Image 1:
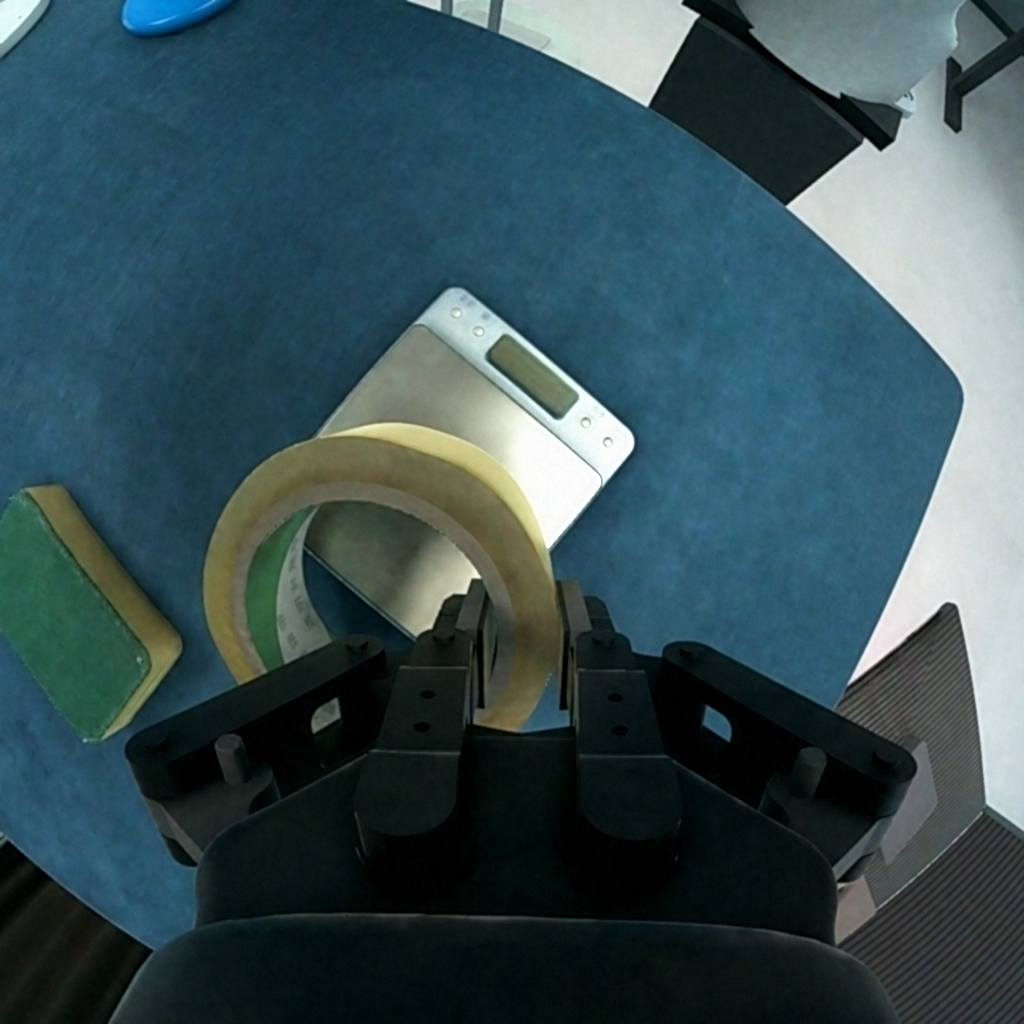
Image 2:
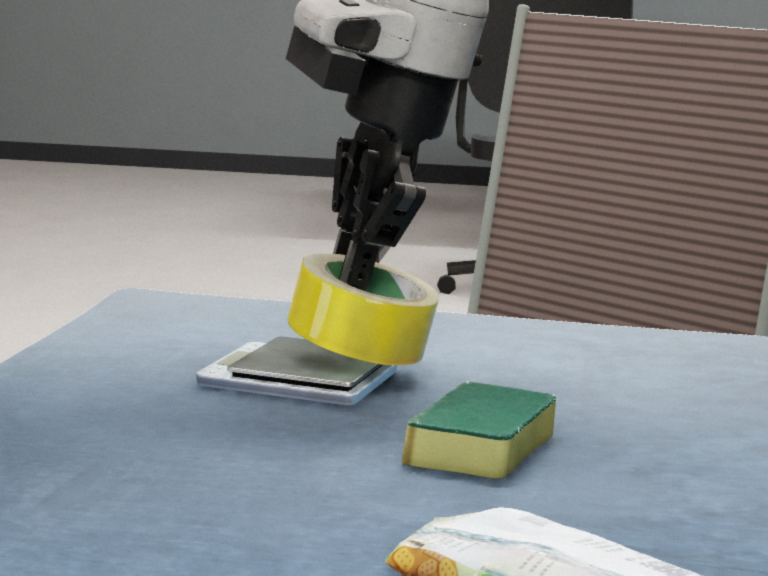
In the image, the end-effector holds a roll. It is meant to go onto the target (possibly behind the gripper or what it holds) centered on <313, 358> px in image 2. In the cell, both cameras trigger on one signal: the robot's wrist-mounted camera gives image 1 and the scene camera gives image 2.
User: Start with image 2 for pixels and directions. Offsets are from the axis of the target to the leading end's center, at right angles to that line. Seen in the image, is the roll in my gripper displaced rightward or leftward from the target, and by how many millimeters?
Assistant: Rightward, 31.1 mm
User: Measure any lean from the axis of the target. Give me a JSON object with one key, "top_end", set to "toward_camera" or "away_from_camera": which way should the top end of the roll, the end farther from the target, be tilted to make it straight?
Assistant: {"top_end": "away_from_camera"}
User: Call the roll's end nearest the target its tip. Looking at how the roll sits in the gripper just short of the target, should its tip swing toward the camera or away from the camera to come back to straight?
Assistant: Its tip should swing 3° toward the camera.
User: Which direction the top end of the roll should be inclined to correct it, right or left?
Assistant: It should be inclined to the left.
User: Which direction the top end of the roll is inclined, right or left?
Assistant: It is inclined to the right.
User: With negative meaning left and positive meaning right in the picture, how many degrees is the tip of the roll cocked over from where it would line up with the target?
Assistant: -14°
